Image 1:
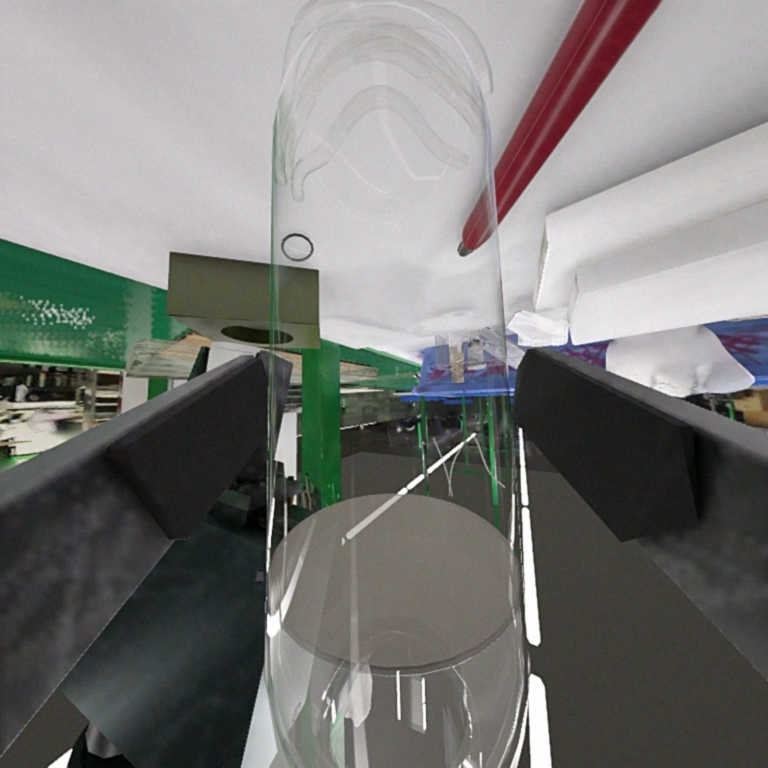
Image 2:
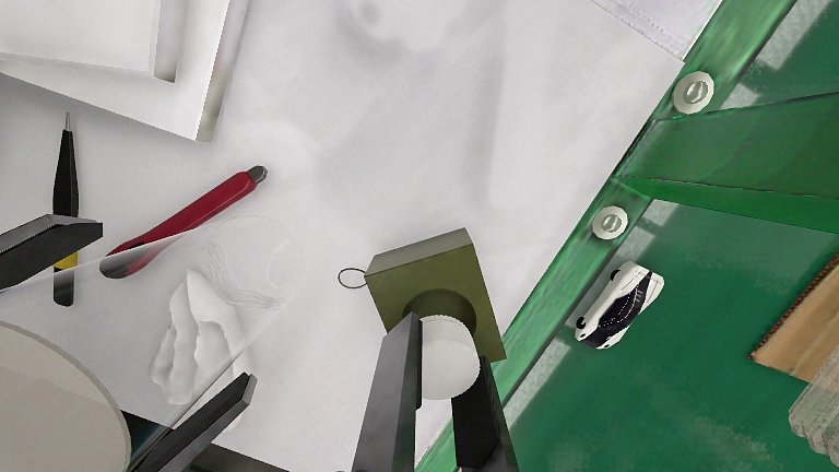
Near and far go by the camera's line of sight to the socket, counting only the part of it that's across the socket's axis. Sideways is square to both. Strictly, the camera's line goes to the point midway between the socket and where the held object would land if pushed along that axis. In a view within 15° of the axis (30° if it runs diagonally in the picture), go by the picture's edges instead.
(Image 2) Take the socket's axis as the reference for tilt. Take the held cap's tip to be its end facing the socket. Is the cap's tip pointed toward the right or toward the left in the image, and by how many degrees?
Toward the left, 5°

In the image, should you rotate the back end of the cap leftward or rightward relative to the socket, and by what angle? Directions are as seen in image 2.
Leftward, 5°

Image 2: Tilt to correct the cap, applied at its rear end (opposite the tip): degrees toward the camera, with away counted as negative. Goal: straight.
7°

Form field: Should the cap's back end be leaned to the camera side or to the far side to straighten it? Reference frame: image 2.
The back end should be leaned 7° to the camera side.

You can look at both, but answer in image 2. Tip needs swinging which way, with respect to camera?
Away from the camera.

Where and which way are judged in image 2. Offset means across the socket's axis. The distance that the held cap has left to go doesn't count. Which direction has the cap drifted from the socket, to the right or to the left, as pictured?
It has drifted to the left.

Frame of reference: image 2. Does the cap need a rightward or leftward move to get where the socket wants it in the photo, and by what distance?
Rightward, 2.3 mm

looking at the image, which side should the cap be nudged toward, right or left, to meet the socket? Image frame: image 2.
right

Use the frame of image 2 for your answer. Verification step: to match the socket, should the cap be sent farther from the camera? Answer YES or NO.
NO

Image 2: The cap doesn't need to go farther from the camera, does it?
No, it doesn't.
